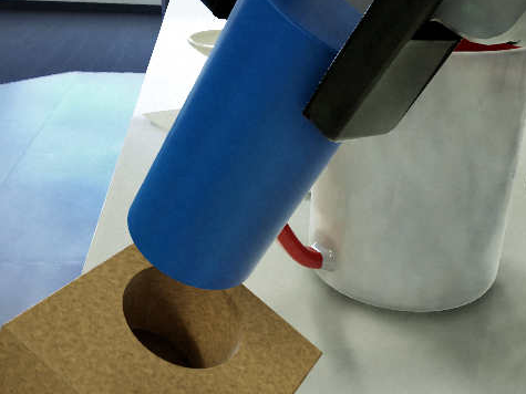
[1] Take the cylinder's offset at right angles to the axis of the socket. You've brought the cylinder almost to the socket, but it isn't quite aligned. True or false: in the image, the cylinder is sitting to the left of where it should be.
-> True

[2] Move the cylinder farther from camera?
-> Yes
